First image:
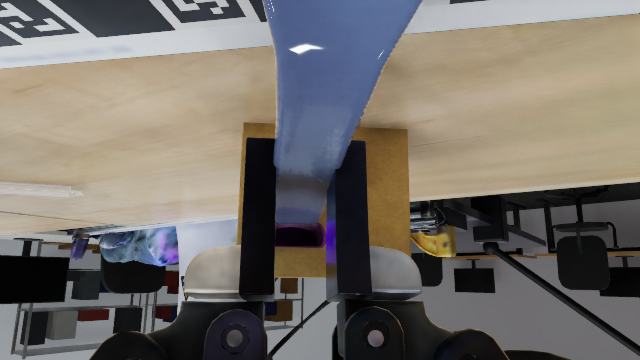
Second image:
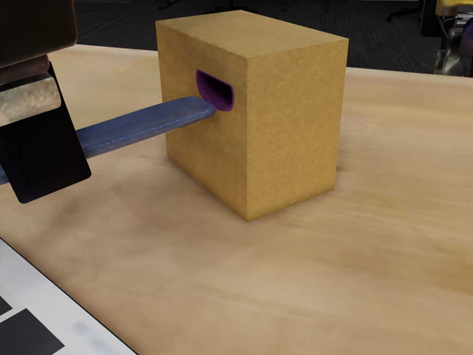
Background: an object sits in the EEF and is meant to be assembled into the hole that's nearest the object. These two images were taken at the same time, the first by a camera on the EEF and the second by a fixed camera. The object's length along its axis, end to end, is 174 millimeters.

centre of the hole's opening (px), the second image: [214, 92]
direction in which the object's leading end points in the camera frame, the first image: [-0.10, 0.31, 0.95]
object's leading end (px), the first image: [293, 220]
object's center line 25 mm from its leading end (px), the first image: [297, 204]
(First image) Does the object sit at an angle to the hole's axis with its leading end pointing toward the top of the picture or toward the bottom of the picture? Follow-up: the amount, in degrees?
down, 5 degrees
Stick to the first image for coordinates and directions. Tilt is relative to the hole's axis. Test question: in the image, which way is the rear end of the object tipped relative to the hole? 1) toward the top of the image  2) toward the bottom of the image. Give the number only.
1
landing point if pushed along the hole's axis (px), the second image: [214, 103]
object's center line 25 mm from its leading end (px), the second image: [146, 125]
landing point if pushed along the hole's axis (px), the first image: [293, 221]
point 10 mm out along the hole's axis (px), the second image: [189, 98]
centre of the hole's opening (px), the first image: [292, 231]
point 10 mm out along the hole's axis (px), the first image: [293, 229]
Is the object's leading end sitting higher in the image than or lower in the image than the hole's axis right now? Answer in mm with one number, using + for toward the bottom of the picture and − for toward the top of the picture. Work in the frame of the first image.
-4.1
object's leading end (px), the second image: [210, 104]
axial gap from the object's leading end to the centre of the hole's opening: 1.6 mm
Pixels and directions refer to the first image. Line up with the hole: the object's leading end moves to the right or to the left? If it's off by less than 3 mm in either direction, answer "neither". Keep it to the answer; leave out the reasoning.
neither
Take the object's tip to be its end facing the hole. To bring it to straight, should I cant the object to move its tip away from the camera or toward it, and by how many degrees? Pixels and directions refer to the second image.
Tip away from the camera, 3°
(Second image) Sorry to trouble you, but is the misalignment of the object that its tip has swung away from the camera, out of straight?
No
